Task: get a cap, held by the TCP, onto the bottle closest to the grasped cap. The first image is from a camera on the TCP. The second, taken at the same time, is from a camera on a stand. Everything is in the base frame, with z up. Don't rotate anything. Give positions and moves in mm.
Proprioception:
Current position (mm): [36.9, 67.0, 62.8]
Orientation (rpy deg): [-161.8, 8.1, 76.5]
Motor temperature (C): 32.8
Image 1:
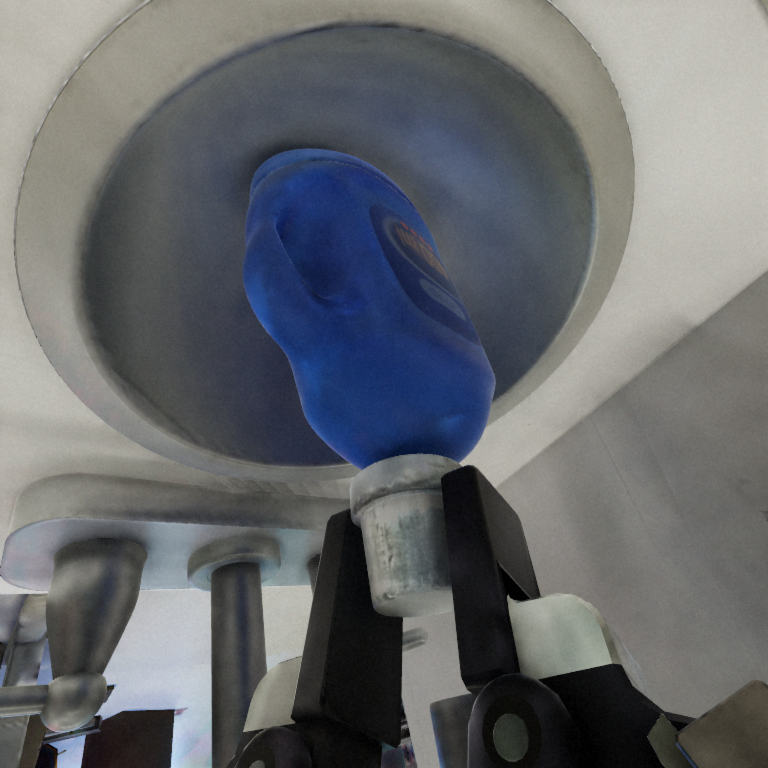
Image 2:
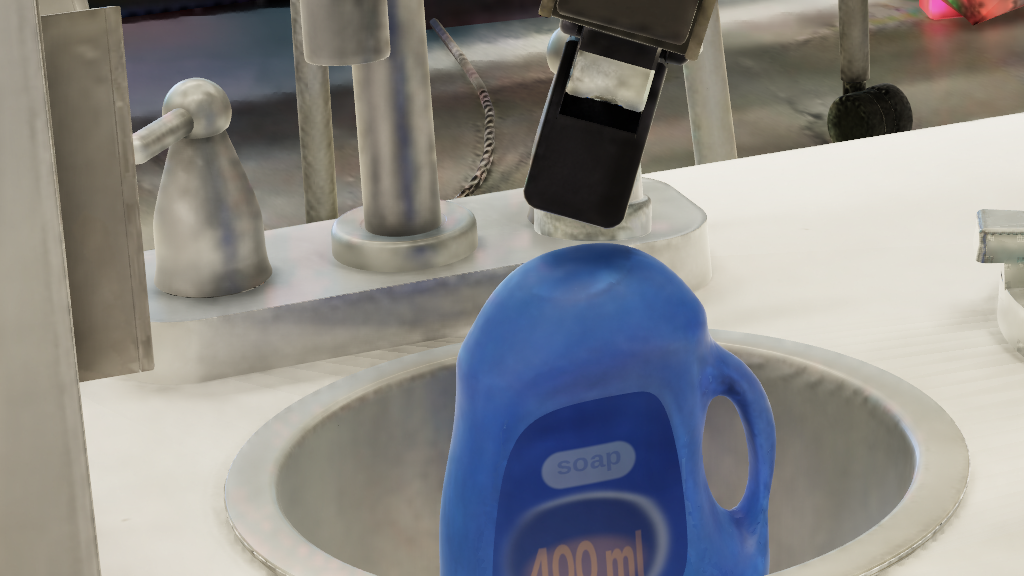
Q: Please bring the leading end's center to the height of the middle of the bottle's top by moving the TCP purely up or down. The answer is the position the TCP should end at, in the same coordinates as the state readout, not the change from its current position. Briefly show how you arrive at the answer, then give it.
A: Now at [36.9, 67.0, 62.8]
Move by [0.0, 0.0, -3.0]
x: 36.9 + 0.0 = 36.9
y: 67.0 + 0.0 = 67.0
z: 62.8 - 3.0 = 59.8
So: [36.9, 67.0, 59.8]
